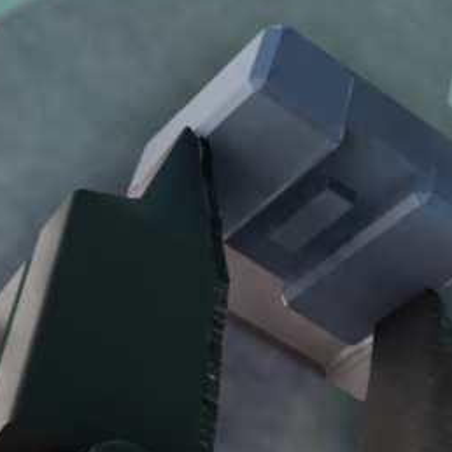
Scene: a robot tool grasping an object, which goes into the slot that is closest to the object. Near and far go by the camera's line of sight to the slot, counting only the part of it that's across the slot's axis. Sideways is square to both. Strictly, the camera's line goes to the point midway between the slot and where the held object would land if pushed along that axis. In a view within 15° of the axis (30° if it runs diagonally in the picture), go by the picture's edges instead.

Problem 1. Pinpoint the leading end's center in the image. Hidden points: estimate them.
[249, 247]
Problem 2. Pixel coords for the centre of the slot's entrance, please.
[264, 295]
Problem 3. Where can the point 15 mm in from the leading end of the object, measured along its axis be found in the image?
[335, 177]
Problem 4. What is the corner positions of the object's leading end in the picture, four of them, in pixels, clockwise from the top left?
[145, 139], [369, 284], [353, 354], [117, 207]
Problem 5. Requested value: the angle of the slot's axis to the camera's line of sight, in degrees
35.9
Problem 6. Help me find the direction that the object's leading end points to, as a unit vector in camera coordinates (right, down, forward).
[-0.57, 0.48, 0.67]
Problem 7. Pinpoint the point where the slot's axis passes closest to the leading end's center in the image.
[277, 284]
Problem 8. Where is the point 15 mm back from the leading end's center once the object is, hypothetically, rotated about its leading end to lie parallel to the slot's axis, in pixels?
[319, 185]
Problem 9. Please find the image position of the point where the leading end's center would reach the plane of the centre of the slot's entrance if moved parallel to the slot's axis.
[237, 259]
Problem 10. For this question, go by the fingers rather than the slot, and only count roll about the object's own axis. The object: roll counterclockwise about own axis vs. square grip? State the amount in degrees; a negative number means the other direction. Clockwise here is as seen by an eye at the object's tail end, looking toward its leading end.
+0.6
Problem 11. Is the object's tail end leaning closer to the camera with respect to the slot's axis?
no
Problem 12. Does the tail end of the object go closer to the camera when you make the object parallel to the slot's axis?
yes
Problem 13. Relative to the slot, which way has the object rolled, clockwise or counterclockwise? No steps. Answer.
counterclockwise
